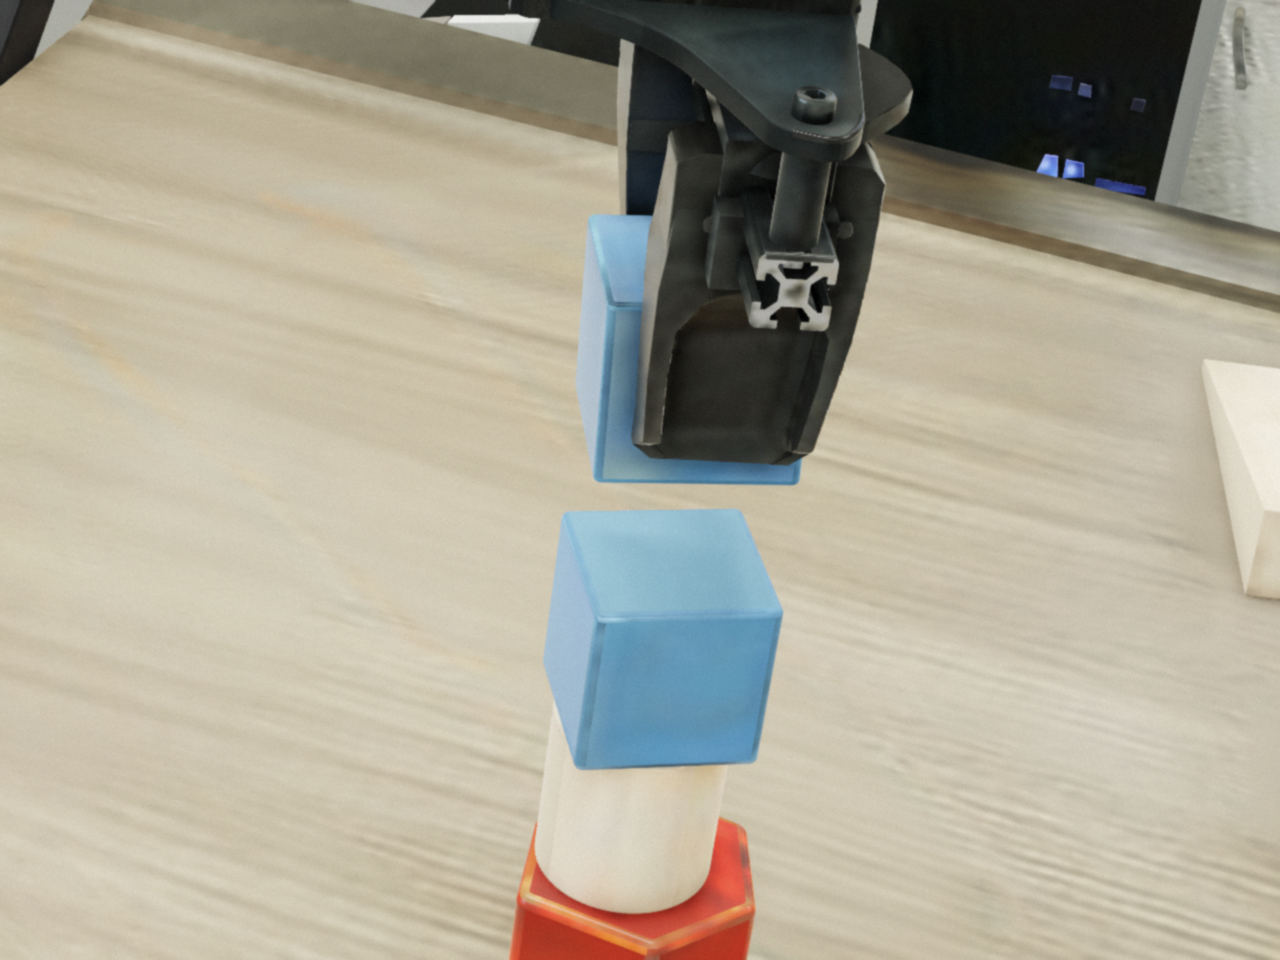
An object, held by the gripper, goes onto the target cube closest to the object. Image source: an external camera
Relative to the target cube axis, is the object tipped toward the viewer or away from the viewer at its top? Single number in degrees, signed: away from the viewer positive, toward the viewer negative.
3
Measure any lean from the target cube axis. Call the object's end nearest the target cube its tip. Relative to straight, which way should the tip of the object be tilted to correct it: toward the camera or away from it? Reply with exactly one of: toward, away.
away
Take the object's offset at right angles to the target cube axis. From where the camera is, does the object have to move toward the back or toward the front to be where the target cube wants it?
back
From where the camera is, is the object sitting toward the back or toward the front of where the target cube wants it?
front
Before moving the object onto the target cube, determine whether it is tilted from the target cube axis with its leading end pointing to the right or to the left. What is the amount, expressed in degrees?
3 degrees right
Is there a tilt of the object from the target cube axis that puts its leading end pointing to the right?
yes
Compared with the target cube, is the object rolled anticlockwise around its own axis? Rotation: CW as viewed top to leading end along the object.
no
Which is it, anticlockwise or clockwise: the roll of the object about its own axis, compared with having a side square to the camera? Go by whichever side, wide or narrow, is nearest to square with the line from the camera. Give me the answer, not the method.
anticlockwise
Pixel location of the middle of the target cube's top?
(671, 559)
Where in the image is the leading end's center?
(684, 435)
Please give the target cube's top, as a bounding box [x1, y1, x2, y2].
[559, 504, 787, 617]
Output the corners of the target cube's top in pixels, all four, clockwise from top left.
(559, 508), (742, 504), (787, 612), (596, 617)
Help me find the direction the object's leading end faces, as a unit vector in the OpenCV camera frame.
[-0.08, 0.86, 0.50]
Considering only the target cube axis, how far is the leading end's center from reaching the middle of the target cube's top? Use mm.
24.8 mm
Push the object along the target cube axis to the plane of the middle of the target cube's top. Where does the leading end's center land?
(663, 572)
